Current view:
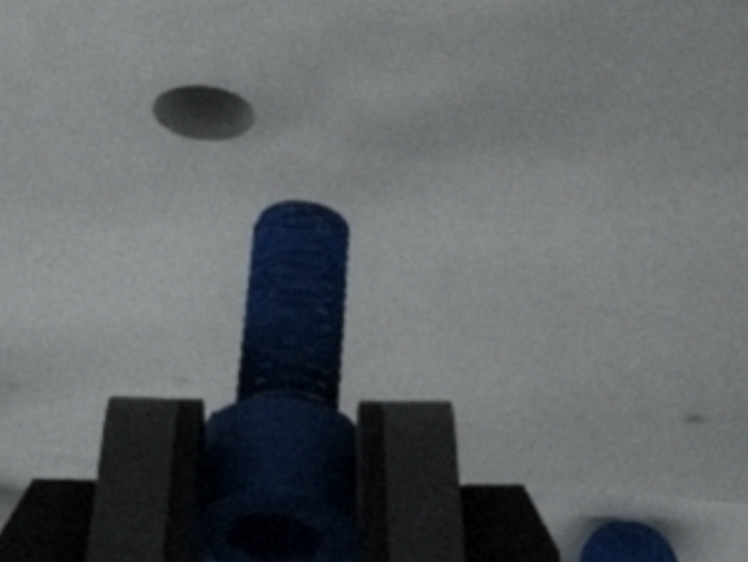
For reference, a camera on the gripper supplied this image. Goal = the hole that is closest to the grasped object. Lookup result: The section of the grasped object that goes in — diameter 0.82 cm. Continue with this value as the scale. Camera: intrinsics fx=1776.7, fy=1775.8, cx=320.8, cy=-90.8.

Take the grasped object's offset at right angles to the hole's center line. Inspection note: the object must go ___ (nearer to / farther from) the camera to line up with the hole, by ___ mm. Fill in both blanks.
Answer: Nearer to, 1.5 mm
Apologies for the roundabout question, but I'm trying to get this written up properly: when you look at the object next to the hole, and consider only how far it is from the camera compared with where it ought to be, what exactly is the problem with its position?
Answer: It's too far from the camera
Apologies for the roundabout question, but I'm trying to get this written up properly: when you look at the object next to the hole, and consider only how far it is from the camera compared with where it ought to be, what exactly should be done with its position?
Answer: Move it closer to the camera
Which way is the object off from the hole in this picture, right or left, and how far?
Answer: Right, 9.4 mm
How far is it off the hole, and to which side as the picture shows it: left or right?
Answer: 9.4 mm to the right
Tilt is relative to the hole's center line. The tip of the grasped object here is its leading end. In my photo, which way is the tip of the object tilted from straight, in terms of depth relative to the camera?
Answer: Away from the camera
